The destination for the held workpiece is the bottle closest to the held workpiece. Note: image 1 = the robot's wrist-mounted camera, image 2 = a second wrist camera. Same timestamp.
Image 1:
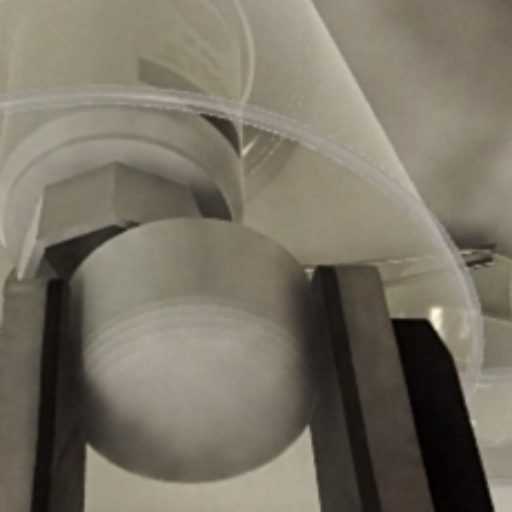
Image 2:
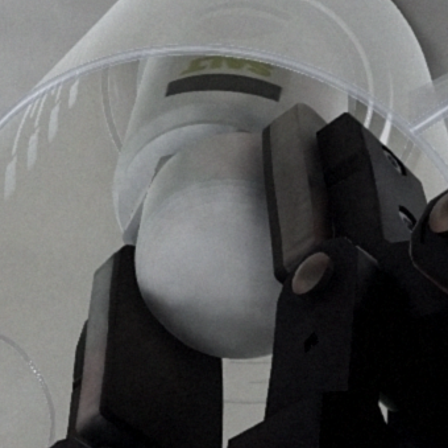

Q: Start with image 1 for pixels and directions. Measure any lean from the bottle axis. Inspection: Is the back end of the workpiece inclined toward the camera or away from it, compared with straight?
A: The back end is inclined 3° toward the camera.
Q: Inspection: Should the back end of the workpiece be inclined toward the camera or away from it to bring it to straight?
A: The back end should be inclined 3° away from the camera.
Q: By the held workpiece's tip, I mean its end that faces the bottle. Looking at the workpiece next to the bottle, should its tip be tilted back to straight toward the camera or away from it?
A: Its tip should be tilted back toward the camera.
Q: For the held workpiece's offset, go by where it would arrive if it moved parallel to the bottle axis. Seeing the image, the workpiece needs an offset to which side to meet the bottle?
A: The left
